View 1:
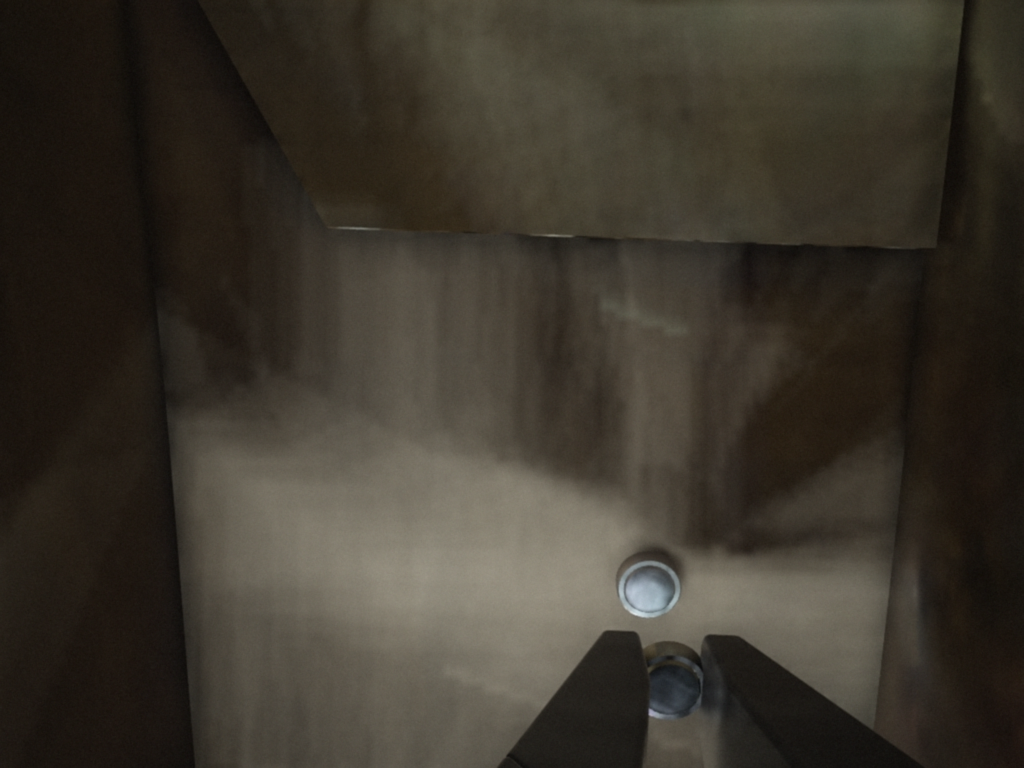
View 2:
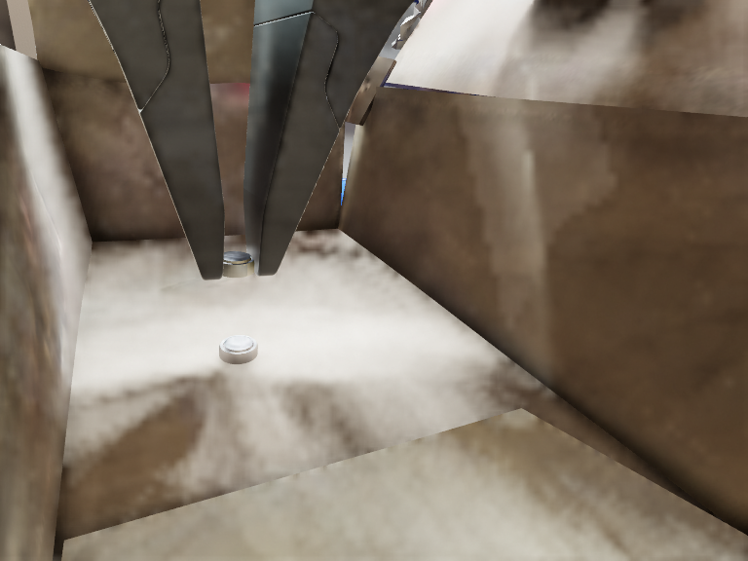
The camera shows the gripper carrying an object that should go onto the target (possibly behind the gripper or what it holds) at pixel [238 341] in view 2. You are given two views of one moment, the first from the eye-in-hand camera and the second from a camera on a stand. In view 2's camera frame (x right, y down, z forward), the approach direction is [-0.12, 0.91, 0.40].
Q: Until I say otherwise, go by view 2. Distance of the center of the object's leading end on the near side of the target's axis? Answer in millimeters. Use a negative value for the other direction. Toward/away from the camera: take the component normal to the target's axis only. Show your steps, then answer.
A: View 2: leading end at [235, 270], target at [238, 341]
View 1: leading end at [667, 673], target at [649, 591]
Let g be the gap along the axis, d the offset away from view 2's camera, and s the offset to the right in view 2
s ≈ -0.7 mm
In view 2 it looks 15.6 mm out along the axis: 0.85 g + 0.53 d = 15.6
In view 1 it looks 9.4 mm out along the axis: 0.45 g + 0.8 d - 0.4 s = 9.4
Solving: g = 17.3 mm, d = 1.7 mm
So: -1.7
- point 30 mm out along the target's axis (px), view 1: [679, 723]
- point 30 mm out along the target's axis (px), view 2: [238, 217]
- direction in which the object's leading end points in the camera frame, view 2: [-0.13, 0.92, 0.38]
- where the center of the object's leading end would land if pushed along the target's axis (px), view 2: [235, 337]
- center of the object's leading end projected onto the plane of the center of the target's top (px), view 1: [651, 604]

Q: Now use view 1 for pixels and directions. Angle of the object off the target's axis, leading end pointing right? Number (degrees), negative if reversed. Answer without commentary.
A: +1

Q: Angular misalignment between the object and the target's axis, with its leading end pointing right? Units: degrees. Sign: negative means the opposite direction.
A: +1

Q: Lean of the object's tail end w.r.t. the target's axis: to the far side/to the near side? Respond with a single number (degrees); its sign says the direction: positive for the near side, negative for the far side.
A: -1
